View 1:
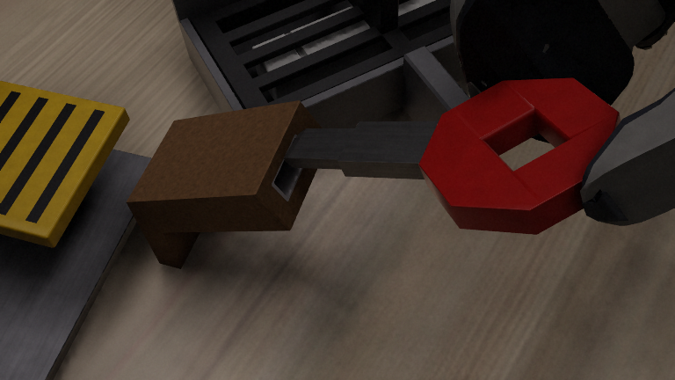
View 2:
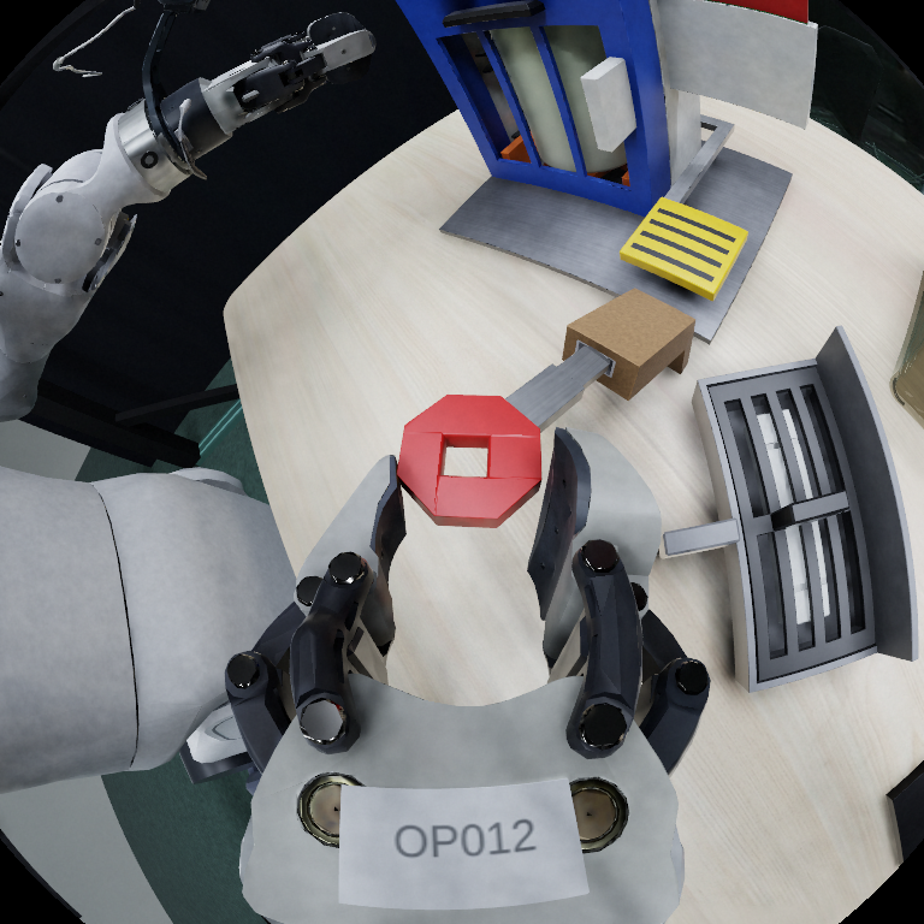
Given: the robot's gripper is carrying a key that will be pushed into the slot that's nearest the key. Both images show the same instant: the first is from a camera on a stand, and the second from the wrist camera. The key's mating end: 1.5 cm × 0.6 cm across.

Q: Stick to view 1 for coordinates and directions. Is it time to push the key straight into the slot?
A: Not yet. Tilt the key's rear end 6° up in the image and 4° toward the camera, pivoting on its leading end. Twist it 7° counterclockwise, as seen from its rear end. Move the key 5.5 mm down in the image and 1.4 mm away from the camera. Then push it straight in.
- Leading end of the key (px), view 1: (291, 147)
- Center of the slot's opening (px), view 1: (291, 167)
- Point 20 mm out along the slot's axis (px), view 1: (348, 162)
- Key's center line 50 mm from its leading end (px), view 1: (459, 150)
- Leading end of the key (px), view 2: (600, 354)
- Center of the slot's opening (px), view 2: (594, 358)
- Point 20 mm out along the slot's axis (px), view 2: (563, 380)
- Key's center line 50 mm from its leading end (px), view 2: (505, 429)
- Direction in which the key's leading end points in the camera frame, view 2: [0.75, -0.59, 0.29]
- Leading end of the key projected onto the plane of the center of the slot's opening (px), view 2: (603, 352)
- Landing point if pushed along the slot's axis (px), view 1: (286, 148)
